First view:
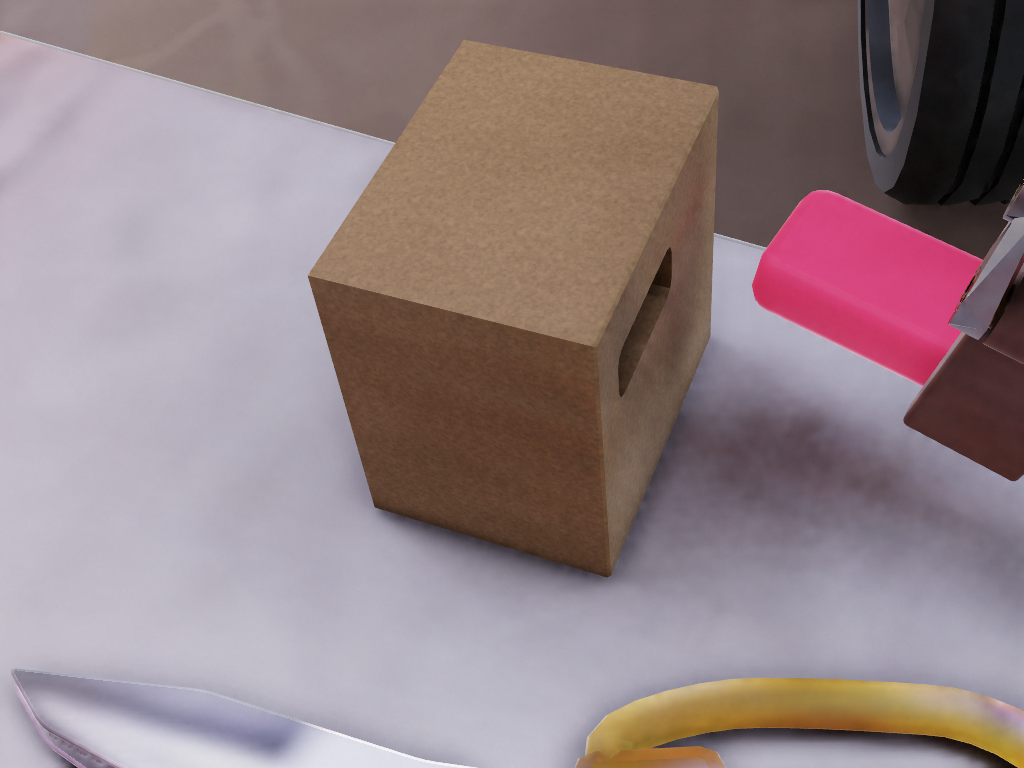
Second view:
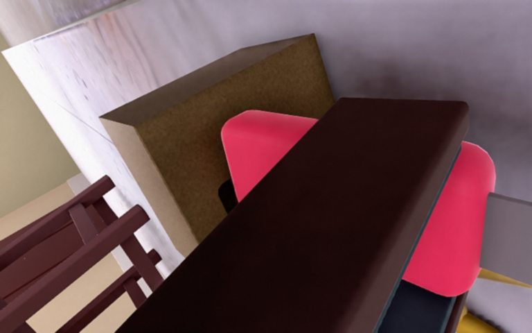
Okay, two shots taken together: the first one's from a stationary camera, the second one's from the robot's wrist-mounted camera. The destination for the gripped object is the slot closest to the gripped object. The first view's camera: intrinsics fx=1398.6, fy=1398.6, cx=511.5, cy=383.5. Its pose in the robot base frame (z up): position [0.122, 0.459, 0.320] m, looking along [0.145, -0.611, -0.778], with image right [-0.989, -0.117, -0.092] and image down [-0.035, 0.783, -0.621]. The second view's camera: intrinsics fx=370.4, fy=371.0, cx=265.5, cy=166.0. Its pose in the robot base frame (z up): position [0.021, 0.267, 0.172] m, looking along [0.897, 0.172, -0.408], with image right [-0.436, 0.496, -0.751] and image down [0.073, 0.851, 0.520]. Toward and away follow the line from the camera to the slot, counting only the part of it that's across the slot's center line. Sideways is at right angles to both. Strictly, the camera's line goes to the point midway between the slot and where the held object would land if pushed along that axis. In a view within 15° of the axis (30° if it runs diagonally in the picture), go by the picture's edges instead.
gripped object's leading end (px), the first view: (777, 239)
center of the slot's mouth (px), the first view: (646, 321)
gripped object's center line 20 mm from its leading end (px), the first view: (880, 287)
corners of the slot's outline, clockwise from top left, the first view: (671, 240), (671, 288), (619, 404), (617, 357)
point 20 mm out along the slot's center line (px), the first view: (757, 348)
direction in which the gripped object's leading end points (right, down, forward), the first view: [-0.85, -0.45, 0.26]
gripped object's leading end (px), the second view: (240, 160)
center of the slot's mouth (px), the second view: (247, 214)
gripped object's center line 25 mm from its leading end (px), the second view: (317, 182)
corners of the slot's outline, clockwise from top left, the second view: (214, 188), (246, 167), (276, 236), (249, 258)
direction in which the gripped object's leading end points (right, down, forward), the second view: [-0.71, -0.21, 0.67]
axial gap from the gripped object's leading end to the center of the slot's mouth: 16.5 mm
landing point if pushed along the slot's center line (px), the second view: (213, 152)
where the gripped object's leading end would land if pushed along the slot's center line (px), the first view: (689, 220)
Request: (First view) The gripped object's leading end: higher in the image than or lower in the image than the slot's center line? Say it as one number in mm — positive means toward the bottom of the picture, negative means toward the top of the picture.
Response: -19.2
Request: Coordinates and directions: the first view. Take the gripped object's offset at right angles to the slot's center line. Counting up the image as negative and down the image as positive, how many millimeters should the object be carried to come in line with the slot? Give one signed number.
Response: +19.2 mm
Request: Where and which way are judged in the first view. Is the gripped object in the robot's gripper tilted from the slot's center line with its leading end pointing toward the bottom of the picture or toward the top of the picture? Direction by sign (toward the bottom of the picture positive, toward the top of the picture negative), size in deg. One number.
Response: -13
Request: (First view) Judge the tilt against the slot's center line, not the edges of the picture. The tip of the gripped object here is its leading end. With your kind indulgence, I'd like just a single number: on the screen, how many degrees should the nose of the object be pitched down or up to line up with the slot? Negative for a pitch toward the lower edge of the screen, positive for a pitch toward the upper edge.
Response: -13°
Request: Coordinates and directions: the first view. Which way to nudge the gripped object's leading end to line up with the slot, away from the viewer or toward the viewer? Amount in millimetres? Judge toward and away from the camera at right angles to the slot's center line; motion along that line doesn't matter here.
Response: 15.3 mm toward
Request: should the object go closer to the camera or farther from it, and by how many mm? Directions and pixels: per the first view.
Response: closer to the camera, 15.3 mm
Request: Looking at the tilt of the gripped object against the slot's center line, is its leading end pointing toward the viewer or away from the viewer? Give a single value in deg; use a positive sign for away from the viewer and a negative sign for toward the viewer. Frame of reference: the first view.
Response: -1
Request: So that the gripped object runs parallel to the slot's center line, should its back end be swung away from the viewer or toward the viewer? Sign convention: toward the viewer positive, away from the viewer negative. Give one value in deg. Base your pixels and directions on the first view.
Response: 1
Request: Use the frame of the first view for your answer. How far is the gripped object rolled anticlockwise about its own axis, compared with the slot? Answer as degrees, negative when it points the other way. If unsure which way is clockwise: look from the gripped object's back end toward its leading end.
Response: -6
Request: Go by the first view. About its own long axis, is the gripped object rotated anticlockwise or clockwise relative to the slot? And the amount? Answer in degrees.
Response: 6 degrees clockwise
